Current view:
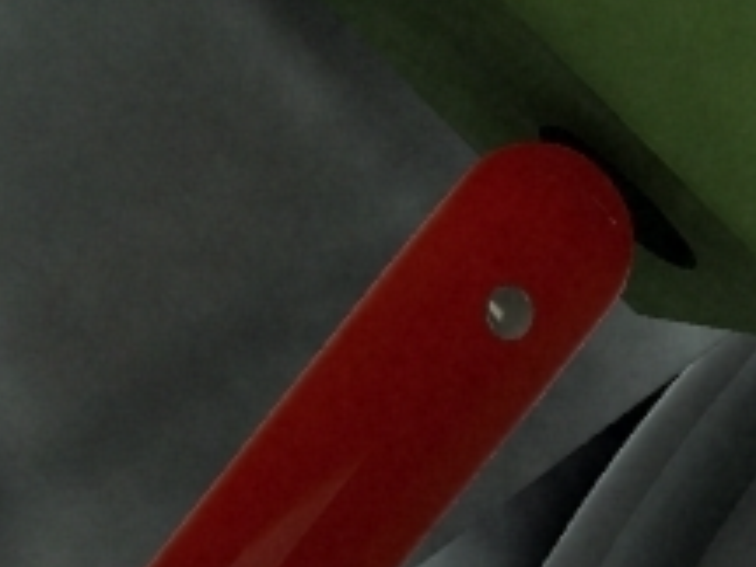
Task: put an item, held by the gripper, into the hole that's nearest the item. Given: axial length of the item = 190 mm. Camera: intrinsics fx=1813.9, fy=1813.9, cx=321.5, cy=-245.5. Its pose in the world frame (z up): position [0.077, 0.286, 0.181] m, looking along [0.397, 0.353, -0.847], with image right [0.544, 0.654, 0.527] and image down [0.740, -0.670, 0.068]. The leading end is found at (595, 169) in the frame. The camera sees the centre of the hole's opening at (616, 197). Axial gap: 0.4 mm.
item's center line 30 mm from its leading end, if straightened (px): (387, 429)
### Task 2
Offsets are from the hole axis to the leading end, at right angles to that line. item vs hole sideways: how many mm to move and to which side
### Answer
3 mm, right
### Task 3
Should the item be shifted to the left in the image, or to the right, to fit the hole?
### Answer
It should be shifted to the right.
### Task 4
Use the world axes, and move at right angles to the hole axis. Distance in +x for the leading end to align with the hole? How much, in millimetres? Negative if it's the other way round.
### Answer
5
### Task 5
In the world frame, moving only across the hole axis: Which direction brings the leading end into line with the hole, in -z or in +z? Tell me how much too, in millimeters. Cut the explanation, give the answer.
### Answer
-z, 1 mm
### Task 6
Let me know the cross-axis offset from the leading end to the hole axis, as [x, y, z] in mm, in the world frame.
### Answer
[4.9, 0.0, -1.0]
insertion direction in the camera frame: [0.65, -0.67, 0.35]
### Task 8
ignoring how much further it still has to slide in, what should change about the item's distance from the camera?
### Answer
make it farther
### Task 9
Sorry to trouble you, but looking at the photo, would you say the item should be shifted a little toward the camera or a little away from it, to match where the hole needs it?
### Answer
away
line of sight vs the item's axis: 72°
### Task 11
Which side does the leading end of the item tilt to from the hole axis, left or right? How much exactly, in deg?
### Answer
0°
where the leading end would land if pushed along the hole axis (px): (598, 166)
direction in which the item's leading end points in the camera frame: [0.66, -0.66, 0.36]
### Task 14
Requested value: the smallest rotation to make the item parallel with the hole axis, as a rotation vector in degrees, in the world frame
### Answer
[0, 0, 1]
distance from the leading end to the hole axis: 5 mm
